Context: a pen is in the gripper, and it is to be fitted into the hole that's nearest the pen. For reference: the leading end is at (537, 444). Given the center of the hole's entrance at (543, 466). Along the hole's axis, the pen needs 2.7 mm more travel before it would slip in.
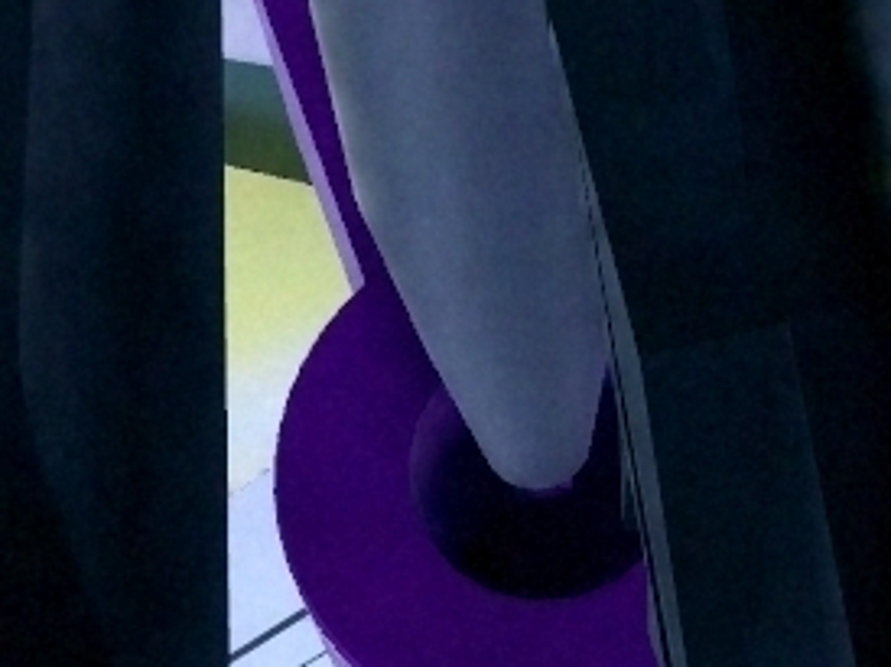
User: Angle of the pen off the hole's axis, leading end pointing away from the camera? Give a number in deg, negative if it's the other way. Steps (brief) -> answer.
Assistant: If it were straight, the pen would be seen about 17° from end-on
It's seen about 29° from end-on
Its tail end leans 29 - 17 = 12° away from the camera, so its leading end points toward the camera
=> -12

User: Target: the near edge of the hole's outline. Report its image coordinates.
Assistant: (566, 599)

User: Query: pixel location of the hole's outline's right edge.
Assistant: (678, 444)

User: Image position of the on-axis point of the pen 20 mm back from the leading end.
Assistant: (497, 193)

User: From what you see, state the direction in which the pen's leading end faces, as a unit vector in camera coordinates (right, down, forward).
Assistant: [0.14, 0.57, 0.81]

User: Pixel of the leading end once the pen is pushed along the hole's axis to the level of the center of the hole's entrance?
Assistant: (541, 462)

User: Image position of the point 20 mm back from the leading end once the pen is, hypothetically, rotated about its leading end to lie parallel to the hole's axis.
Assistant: (509, 286)
